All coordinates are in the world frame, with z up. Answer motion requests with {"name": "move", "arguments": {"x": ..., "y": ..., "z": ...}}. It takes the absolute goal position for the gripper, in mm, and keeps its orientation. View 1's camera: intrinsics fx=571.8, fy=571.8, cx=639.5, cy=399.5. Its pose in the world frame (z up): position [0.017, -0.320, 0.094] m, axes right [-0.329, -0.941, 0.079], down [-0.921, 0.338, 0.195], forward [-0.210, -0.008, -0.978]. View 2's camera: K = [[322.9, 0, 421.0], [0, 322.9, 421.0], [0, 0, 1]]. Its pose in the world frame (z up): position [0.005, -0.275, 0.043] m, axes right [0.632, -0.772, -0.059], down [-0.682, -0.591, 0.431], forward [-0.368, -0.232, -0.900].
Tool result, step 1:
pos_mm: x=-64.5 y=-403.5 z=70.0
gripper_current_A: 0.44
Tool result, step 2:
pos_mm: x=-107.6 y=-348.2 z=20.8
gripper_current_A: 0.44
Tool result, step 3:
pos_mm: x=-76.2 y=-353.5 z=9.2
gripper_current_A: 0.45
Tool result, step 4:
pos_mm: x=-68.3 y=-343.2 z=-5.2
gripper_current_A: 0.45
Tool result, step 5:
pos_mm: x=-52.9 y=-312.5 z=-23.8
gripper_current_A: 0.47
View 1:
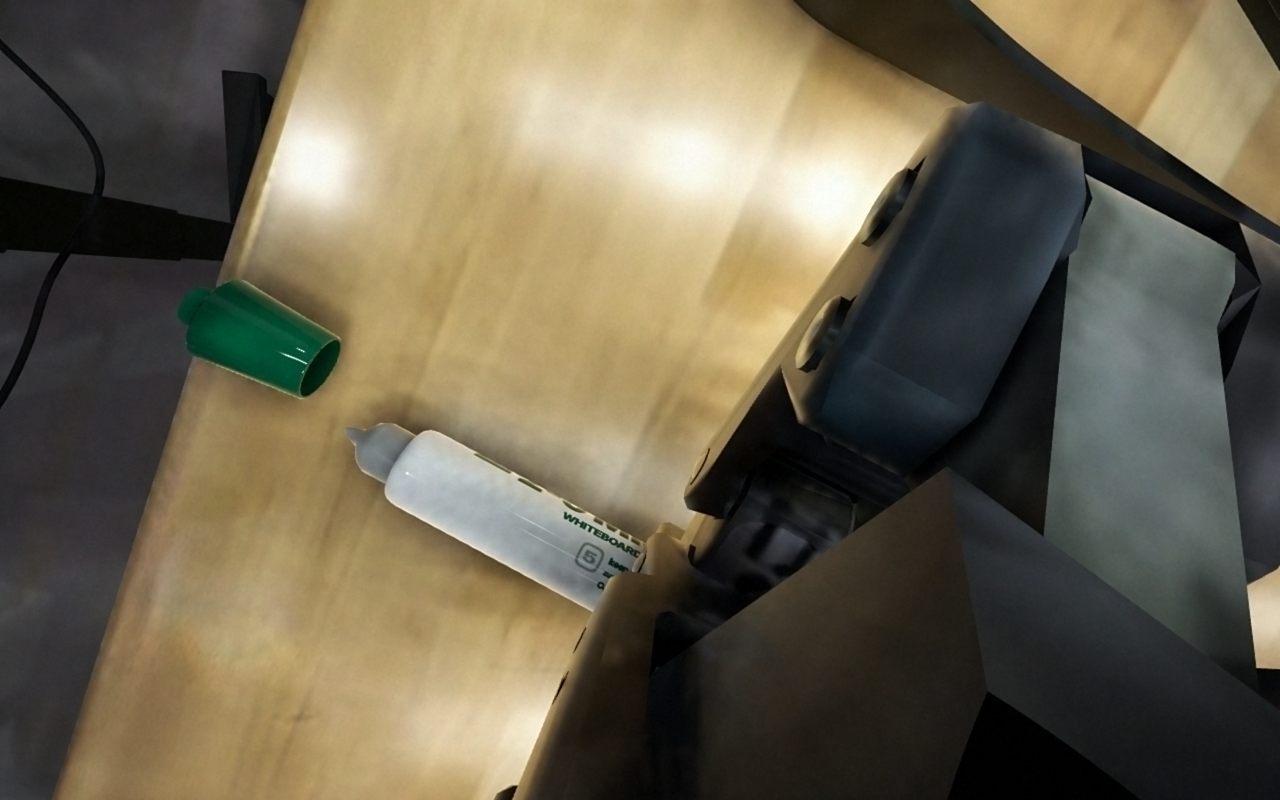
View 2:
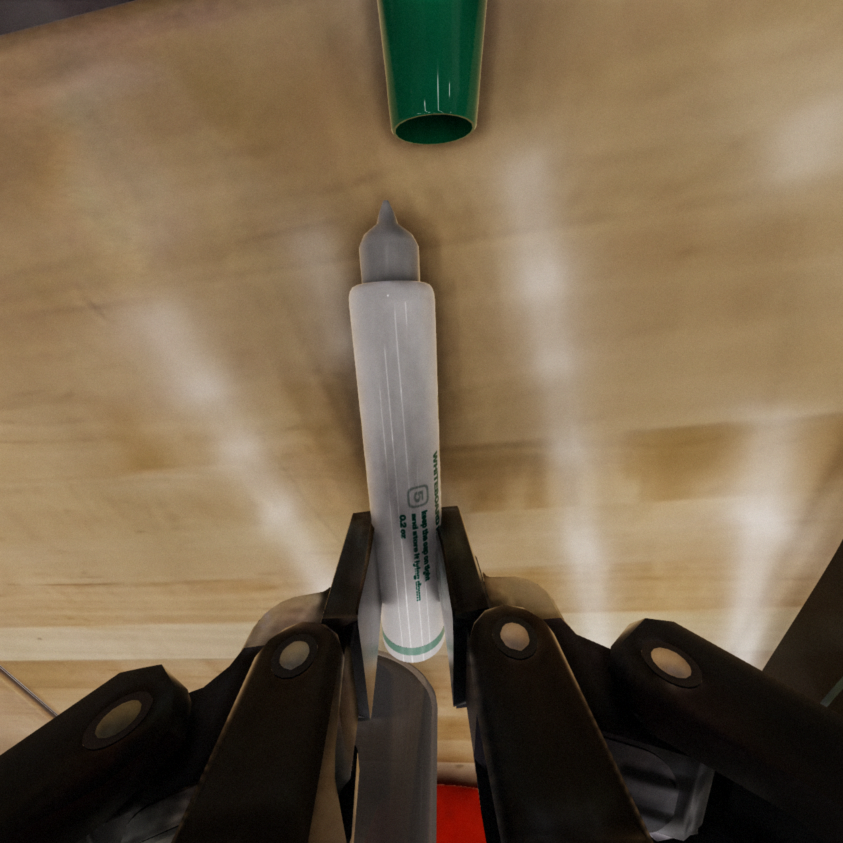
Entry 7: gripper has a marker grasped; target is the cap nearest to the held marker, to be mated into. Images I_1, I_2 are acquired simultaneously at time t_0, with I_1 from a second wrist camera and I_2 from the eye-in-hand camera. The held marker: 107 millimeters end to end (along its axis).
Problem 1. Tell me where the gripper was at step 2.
x=-107.6 y=-348.2 z=20.8
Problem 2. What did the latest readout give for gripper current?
0.47 A
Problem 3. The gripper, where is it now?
x=-52.9 y=-312.5 z=-23.8
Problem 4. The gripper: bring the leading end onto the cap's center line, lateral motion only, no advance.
{"name": "move", "arguments": {"x": -46.7, "y": -319.5, "z": -25.2}}
